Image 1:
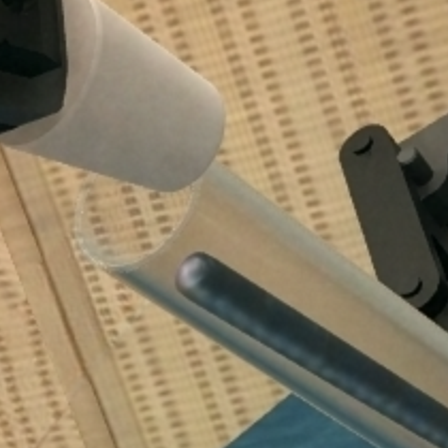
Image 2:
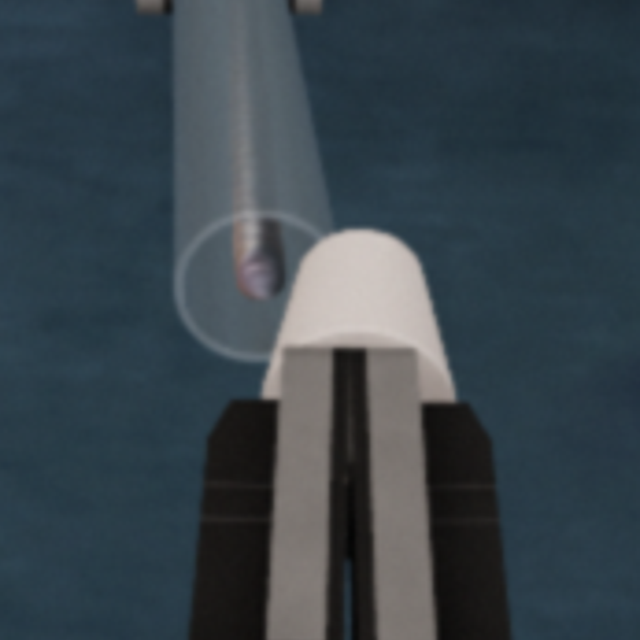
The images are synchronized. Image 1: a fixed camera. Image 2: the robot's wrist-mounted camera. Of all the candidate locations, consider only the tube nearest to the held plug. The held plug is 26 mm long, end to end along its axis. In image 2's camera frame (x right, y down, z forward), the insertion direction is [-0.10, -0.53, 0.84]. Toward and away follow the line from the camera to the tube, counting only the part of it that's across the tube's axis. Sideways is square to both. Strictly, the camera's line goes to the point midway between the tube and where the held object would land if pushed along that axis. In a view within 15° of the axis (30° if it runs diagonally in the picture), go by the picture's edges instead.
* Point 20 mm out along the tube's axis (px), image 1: (37, 128)
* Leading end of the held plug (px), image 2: (360, 281)
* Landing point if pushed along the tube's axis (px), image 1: (209, 156)

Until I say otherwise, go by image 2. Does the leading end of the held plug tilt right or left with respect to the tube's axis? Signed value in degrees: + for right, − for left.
7

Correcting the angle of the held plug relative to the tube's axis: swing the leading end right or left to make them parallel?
Left
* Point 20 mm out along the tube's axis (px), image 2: (269, 370)
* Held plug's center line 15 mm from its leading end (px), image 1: (101, 96)

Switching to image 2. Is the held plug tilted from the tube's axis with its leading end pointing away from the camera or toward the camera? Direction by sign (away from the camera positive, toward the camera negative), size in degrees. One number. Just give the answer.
-4

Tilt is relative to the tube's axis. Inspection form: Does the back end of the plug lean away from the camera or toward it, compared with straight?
The back end leans 4° away from the camera.

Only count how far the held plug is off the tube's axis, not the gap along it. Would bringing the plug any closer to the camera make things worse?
Yes

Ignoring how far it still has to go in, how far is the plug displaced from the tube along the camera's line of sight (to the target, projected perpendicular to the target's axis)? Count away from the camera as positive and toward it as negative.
-1.5 mm
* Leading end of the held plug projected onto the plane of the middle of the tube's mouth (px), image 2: (355, 262)
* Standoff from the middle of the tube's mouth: 5.4 mm

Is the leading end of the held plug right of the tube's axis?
Yes
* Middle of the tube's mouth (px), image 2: (260, 289)
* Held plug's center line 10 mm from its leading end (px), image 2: (359, 328)
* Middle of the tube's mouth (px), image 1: (134, 197)
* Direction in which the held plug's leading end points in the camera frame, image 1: [0.69, 0.23, 0.69]
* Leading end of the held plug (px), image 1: (184, 137)
